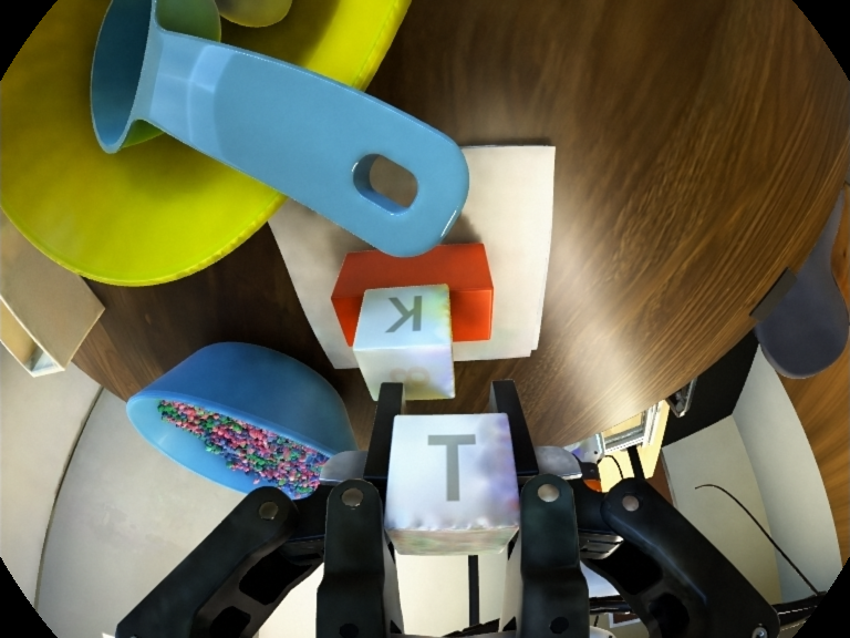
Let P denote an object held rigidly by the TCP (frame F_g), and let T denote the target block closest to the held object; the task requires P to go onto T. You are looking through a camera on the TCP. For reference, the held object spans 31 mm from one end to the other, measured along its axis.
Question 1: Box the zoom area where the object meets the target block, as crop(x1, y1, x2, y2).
crop(250, 268, 620, 638)
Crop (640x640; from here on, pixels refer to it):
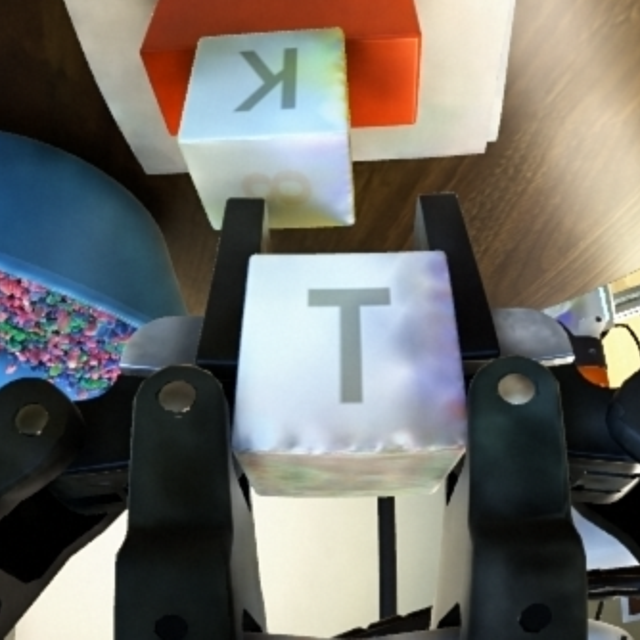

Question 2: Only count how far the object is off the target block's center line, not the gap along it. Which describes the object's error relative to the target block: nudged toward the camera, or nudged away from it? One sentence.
It's nudged away from the camera.

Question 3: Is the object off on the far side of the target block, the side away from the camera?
Yes

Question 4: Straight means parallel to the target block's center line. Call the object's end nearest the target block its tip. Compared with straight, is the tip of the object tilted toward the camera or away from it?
The tip is tilted 6° away from the camera.

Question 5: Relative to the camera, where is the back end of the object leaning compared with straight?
Toward the camera

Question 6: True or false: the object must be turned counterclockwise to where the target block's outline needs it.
True

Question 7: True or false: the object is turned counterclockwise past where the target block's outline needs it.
False

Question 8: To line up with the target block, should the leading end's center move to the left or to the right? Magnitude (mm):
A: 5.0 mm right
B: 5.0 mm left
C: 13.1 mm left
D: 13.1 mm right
C
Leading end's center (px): (346, 301)
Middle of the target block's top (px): (272, 189)
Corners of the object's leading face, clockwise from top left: (248, 249), (446, 247), (422, 338), (265, 340)
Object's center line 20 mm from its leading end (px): (347, 412)
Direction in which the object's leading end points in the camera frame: [0.03, -0.62, 0.79]
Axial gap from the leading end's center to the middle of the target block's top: 21.1 mm
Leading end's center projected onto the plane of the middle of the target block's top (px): (343, 198)
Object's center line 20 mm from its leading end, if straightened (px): (348, 416)
